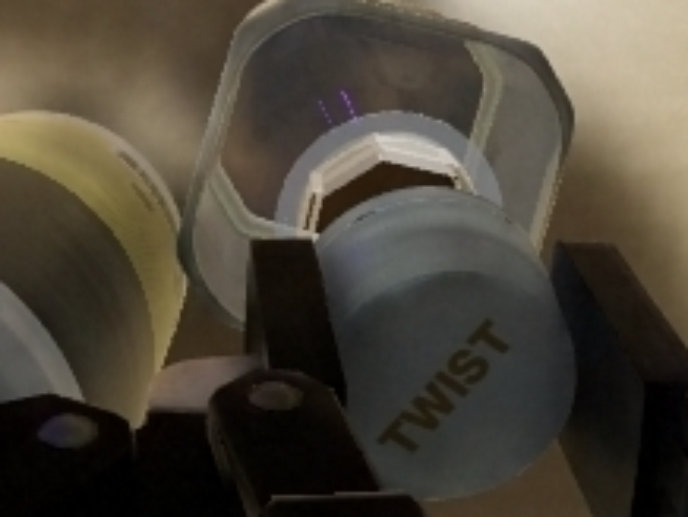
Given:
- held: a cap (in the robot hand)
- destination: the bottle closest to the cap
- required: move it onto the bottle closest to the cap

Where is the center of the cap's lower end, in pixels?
(415, 302)
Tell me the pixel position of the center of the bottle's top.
(398, 250)
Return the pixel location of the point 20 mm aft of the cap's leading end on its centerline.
(445, 382)
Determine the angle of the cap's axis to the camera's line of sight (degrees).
28°
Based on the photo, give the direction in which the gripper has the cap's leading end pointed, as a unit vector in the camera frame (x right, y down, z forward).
[-0.02, -0.33, 0.94]
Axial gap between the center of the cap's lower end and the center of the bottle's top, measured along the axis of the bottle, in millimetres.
Hard to tell when looking along the axis: probably 2 to 22 mm. A side view would settle it.
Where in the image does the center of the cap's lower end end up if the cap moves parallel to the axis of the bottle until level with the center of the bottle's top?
(412, 291)
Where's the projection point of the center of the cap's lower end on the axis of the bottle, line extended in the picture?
(401, 259)
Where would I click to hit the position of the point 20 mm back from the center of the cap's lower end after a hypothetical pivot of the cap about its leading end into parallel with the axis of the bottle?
(431, 343)
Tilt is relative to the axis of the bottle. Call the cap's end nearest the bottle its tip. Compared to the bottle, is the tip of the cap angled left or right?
Left.
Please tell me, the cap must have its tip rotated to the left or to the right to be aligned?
To the right.
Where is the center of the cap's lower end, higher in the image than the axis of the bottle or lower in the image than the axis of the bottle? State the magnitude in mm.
Lower, 5.4 mm
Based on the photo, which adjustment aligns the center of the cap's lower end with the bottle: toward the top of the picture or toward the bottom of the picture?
Up
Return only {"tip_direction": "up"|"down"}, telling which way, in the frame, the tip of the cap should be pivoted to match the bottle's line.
{"tip_direction": "down"}
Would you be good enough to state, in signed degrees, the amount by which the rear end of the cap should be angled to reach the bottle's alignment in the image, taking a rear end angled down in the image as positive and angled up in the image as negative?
-13°
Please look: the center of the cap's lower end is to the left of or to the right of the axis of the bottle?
Right
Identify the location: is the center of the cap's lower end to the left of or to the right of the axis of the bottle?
Right
